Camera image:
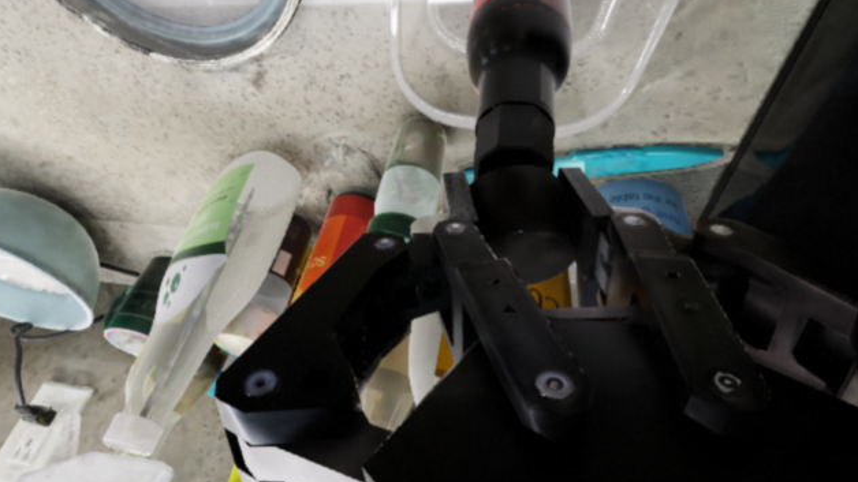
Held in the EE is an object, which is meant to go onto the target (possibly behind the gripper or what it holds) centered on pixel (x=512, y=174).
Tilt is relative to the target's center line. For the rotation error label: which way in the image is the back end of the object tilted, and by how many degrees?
Right, 11°
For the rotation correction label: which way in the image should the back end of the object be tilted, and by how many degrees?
Left, 11°
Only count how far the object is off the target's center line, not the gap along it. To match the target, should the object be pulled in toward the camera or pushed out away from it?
Pulled in
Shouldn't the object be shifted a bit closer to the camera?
Yes
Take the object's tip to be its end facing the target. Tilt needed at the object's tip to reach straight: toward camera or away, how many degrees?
Away, 2°
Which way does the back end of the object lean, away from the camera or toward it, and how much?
Away from the camera, 2 degrees.
